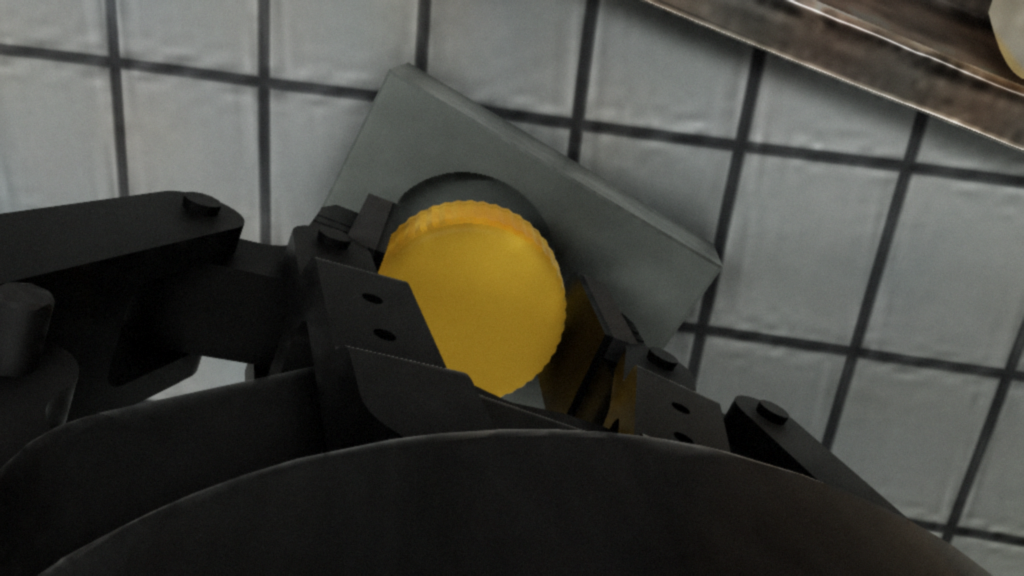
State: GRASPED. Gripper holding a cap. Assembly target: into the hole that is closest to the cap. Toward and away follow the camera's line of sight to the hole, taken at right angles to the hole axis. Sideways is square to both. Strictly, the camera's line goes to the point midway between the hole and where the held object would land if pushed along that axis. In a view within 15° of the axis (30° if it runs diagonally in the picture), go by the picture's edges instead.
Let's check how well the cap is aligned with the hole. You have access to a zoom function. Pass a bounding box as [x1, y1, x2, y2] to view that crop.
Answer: [260, 80, 680, 500]
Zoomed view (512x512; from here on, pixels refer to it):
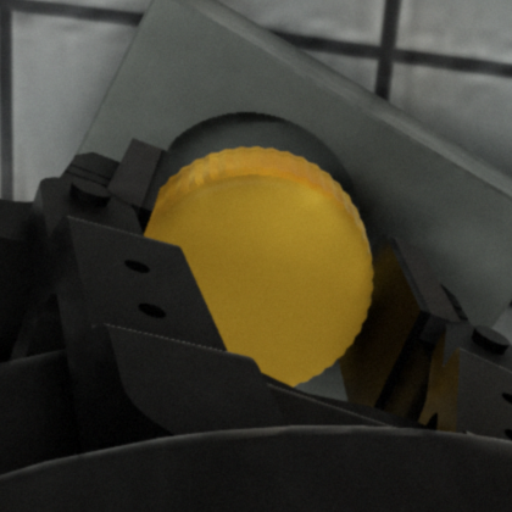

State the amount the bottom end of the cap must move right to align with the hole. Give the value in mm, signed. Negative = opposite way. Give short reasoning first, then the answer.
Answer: Leading end at (252,259), hole at (250,220)
Gap along the axis ≈ 18.9 mm
Pushed straight in, it lands at (268,224)
Its miss has a component of 17.4 px right
Scale that way ≈ 5.29 px/mm
Offset = 17.4 / 5.29 = 3.3 mm
Final answer: -3.3

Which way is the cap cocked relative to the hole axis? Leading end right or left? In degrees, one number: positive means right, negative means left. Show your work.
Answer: Leading end at (252,259)
10 mm back along its center line: (253,280)
If it were straight, that would be at (242,281)
The difference has a component of 9.8 px right
At about 6.2 px/mm, that's 9.8 / 6.2 = 1.6 mm
Its tail end leans asin(1.6 / 10) = 9° that way, so its leading end points left
Final answer: -9

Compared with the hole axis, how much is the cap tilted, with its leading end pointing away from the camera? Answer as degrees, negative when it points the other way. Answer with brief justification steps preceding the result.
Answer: Leading end at (252,259)
10 mm back along its center line: (253,280)
If it were straight, that would be at (242,281)
The difference has a component of 5.0 px toward the camera
At about 5.67 px/mm, that's 5.0 / 5.67 = 0.9 mm
Its tail end leans asin(0.9 / 10) = 5° that way, so its leading end points away from the camera
Final answer: +5

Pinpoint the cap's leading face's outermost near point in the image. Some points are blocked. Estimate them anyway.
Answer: (301,156)

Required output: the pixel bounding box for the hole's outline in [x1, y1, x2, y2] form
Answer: [143, 112, 360, 320]

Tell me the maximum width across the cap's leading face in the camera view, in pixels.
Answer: 233 px

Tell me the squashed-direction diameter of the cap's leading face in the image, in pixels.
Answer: 217 px

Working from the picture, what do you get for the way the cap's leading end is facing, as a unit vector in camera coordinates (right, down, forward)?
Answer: [-0.07, -0.34, 0.94]

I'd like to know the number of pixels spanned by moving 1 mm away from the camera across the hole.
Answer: 4.9

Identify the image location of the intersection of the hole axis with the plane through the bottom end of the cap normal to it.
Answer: (232,255)
